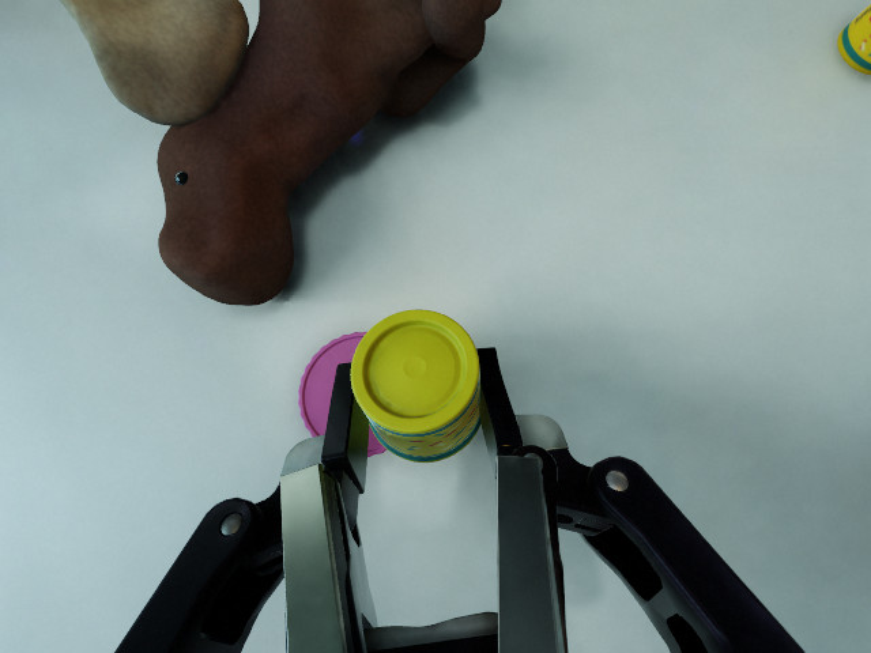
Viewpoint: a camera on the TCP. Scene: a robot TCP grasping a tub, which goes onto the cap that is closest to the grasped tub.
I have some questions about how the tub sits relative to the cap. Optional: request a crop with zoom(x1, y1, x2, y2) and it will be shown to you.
zoom(300, 170, 660, 530)
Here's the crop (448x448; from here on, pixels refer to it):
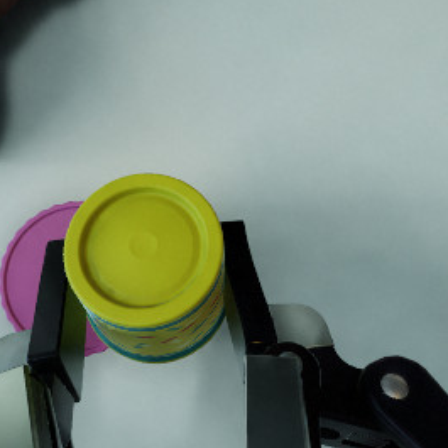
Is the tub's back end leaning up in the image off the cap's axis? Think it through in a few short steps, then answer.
Leading end at [157, 287]
30 mm back along its center line: [149, 263]
If it were straight, that would be at [163, 290]
The difference has a component of 27.7 px up in the image
At about 3.87 px/mm, that's 27.7 / 3.87 = 7.2 mm
Its back end leans asin(7.2 / 30) = 14° that way, so its leading end points down in the image
So: yes
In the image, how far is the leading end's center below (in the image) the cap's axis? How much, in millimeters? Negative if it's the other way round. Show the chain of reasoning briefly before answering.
Leading end at [157, 287], cap at [78, 276]
Gap along the axis ≈ 9.8 mm
Pushed straight on, it lands at [156, 286]
Its miss has a component of 10.0 px down in the image
Scale that way ≈ 2.96 px/mm
Offset = 10.0 / 2.96 = 3.4 mm
So: 3.4
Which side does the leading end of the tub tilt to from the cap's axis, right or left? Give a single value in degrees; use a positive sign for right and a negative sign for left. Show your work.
Leading end at [157, 287]
30 mm back along its center line: [149, 263]
If it were straight, that would be at [163, 290]
The difference has a component of 13.6 px left
At about 3.81 px/mm, that's 13.6 / 3.81 = 3.6 mm
Its back end leans asin(3.6 / 30) = 7° that way, so its leading end points right
So: 7
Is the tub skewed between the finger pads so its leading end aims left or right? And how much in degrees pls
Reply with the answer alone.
0°
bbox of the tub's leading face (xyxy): [85, 220, 230, 363]
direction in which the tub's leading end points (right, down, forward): [0.05, 0.40, 0.91]
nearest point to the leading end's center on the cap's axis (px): [74, 277]
